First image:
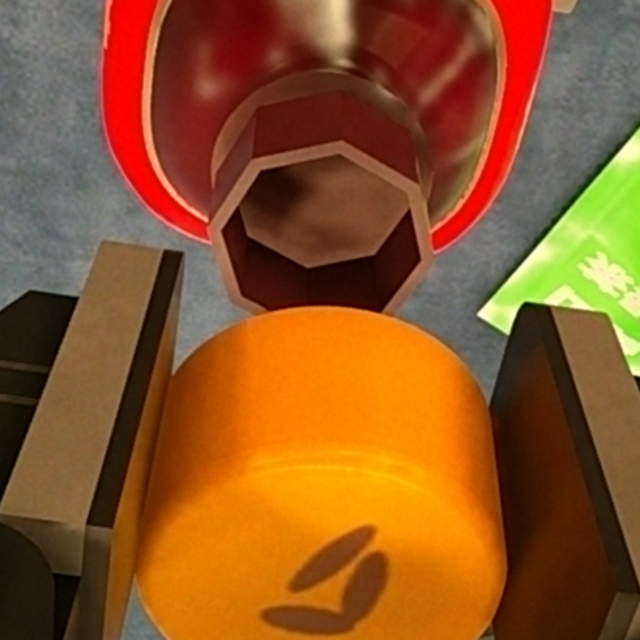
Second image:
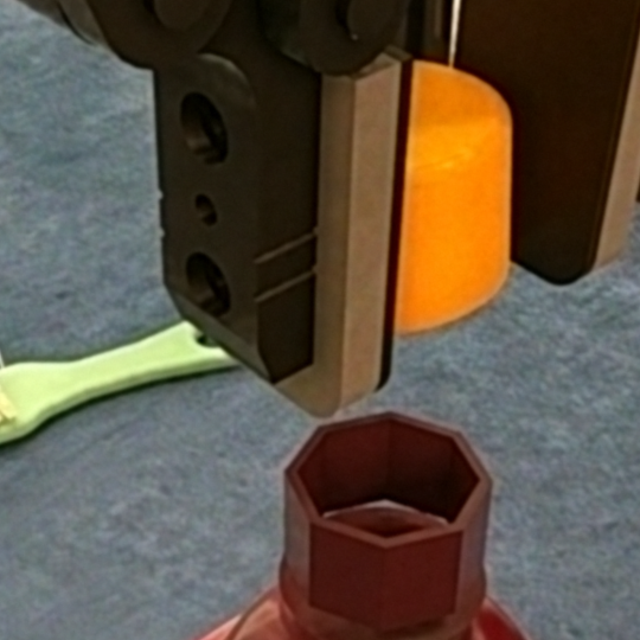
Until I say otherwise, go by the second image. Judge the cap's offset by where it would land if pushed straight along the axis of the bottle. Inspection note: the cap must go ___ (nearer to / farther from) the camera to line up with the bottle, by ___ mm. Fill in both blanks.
Nearer to, 2 mm

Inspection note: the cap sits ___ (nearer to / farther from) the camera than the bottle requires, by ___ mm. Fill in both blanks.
Farther from, 2 mm

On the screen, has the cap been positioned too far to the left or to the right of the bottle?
It has been positioned too far to the left.

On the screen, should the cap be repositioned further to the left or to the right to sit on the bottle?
It should be repositioned further to the right.

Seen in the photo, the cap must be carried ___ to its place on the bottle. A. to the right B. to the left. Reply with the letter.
A

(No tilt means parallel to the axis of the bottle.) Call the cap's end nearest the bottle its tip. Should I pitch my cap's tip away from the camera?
Yes.

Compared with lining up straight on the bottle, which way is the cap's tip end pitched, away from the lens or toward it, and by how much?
Toward the lens, 3°

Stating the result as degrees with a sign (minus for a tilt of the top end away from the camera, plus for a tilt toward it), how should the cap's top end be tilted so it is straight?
+3°

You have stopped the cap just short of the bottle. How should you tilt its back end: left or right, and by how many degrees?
Right, 4°

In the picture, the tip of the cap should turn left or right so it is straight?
left

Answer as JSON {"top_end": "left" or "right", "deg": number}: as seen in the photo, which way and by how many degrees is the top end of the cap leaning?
{"top_end": "left", "deg": 4}
